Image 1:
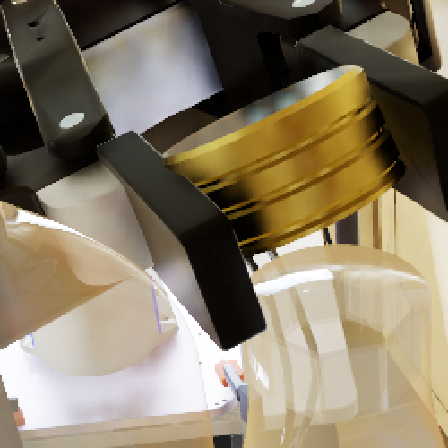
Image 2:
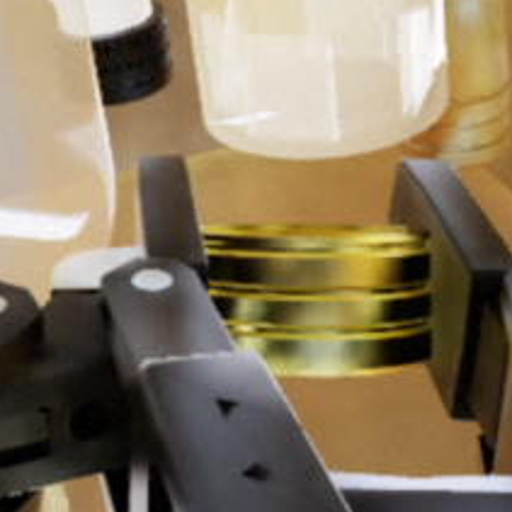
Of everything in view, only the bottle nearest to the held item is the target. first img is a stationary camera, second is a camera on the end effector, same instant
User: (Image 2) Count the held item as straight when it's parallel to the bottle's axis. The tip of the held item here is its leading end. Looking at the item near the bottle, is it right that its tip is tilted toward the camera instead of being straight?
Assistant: No

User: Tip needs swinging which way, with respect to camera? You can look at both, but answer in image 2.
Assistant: Toward the camera.

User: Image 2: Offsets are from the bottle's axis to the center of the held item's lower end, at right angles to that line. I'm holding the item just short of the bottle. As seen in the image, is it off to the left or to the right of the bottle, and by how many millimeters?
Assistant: To the left, 4.4 mm

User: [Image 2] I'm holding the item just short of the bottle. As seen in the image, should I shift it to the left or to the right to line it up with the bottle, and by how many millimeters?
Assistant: To the right, 4.4 mm

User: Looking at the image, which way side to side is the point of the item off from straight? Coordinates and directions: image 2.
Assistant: Right

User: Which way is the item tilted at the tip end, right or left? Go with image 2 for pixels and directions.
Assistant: Right

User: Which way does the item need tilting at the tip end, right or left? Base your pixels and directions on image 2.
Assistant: Left
